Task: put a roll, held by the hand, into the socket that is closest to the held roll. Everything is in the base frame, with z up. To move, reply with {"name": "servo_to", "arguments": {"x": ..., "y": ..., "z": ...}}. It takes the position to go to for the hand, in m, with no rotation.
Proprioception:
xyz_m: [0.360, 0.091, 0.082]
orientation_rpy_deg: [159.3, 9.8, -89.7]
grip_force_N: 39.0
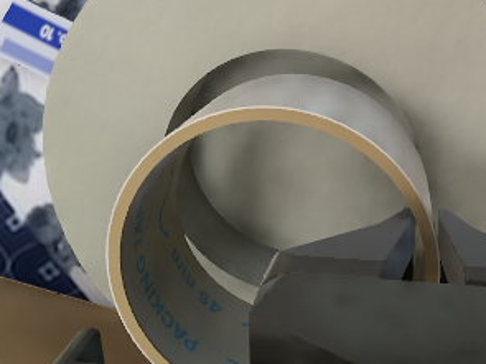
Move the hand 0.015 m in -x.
{"name": "servo_to", "arguments": {"x": 0.345, "y": 0.091, "z": 0.082}}
